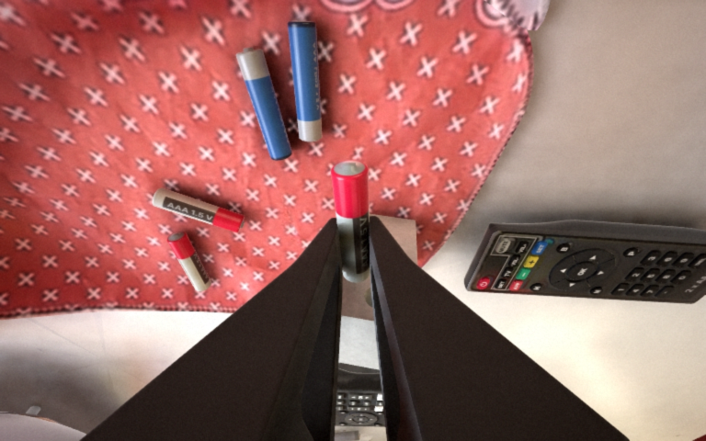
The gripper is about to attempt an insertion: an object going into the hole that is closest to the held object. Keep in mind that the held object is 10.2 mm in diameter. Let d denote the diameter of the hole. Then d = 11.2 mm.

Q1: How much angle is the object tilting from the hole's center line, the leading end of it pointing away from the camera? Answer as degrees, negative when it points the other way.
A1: 4
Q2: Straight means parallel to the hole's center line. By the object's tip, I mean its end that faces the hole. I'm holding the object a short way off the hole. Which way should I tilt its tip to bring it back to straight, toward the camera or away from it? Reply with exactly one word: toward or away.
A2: toward
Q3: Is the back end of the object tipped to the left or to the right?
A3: left
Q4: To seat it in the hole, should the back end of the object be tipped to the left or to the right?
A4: right
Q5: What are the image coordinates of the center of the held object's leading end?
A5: (356, 272)
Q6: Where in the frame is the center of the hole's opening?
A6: (378, 297)
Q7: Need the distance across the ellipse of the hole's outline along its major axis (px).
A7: 29
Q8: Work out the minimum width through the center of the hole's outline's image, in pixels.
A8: 23
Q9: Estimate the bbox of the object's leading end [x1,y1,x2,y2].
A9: [342, 262, 370, 283]
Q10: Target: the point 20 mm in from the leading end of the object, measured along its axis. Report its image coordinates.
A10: (353, 231)
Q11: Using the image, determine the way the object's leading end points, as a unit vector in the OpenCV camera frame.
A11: [0.05, 0.78, 0.63]
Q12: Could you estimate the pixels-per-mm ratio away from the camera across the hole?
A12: 2.0
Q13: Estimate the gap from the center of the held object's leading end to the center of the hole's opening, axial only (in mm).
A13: 12.1
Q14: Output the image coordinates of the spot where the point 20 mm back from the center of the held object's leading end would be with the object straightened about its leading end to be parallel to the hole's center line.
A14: (361, 230)
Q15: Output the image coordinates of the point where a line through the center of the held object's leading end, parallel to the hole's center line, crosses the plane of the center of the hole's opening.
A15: (354, 293)
